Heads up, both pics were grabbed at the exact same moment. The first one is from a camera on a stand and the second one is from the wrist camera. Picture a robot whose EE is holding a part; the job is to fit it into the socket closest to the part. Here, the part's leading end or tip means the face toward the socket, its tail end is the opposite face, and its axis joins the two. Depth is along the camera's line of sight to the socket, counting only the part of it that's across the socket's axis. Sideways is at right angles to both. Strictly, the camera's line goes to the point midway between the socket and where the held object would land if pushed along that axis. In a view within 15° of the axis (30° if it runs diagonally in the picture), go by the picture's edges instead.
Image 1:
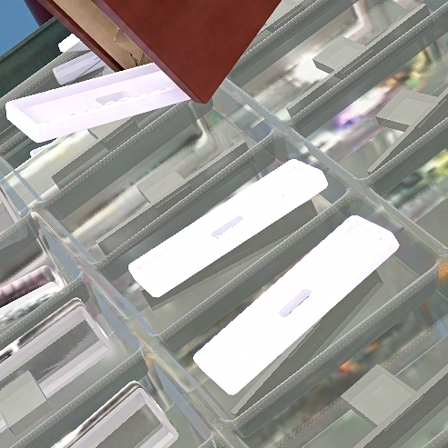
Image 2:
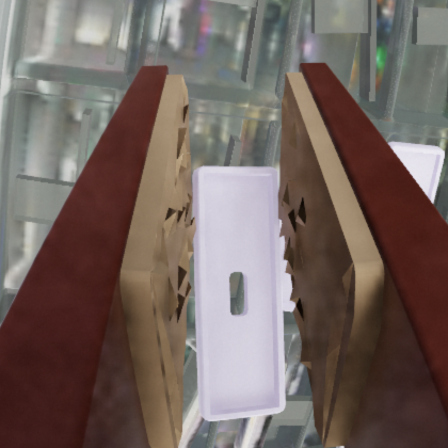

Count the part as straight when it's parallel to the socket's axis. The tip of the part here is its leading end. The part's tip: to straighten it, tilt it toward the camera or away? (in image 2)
Toward, by 23.0°.

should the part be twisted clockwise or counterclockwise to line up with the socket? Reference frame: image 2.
clockwise

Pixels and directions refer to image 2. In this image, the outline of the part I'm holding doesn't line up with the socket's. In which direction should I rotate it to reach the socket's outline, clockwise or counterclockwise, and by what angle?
Clockwise, 3.5°.

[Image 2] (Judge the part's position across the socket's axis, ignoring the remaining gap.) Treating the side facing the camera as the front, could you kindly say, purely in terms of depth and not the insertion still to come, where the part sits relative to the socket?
Behind it
